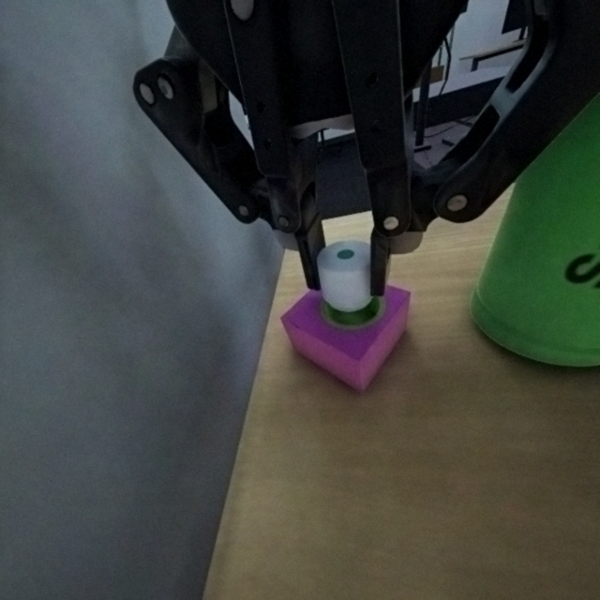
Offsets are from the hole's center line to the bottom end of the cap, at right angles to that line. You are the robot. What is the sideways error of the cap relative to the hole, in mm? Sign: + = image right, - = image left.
-1.0 mm

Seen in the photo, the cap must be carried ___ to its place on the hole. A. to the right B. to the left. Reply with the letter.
A

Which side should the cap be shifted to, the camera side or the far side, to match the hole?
The camera side, 2.1 mm.
